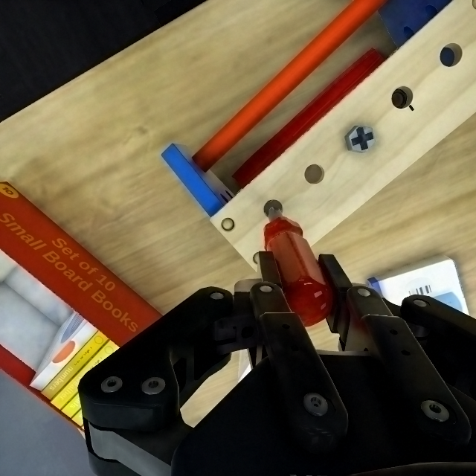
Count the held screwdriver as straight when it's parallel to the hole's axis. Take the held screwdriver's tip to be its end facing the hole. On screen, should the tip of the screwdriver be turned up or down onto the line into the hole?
down
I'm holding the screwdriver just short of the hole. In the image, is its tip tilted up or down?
Up
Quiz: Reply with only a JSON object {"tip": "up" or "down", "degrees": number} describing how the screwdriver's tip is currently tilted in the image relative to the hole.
{"tip": "up", "degrees": 9}
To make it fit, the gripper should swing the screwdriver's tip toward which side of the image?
Right
